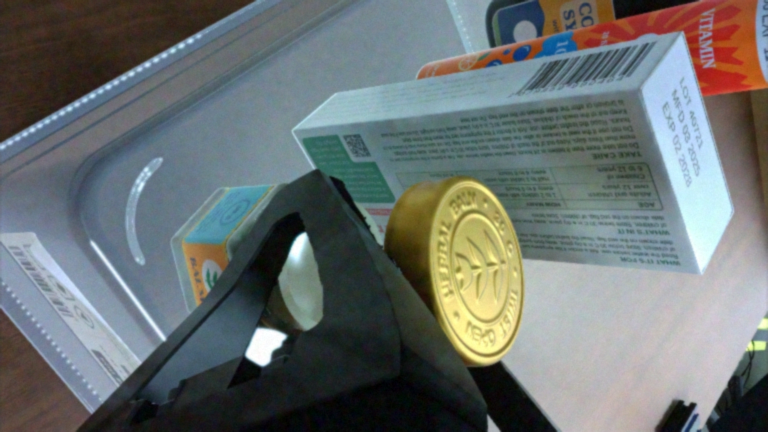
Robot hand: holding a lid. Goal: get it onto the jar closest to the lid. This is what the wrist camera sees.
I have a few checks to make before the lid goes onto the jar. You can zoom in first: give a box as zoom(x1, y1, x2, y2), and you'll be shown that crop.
zoom(240, 102, 570, 432)
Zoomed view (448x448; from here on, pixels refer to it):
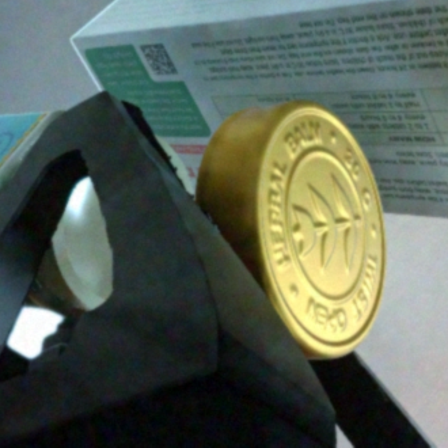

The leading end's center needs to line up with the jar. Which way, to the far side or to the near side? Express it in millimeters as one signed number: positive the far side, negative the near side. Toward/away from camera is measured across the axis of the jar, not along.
0.8

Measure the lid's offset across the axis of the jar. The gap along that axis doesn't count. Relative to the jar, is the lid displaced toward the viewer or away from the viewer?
Toward the viewer

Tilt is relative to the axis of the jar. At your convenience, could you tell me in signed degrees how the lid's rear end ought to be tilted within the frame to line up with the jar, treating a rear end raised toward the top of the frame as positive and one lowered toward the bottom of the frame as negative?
-10.1°

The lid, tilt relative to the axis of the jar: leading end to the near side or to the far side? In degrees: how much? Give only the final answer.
6.5° to the near side

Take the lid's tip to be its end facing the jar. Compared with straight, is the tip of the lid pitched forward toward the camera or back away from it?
The tip is pitched forward toward the camera.

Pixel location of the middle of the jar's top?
(129, 221)

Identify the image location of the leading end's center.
(272, 232)

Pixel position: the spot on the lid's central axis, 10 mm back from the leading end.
(327, 225)

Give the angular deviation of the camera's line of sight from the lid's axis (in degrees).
56.8

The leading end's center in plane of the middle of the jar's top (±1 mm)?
no

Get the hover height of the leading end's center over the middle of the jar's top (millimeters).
35.6

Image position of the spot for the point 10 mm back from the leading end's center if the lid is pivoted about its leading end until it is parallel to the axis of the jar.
(322, 236)

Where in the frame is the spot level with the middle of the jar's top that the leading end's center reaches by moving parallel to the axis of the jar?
(126, 221)
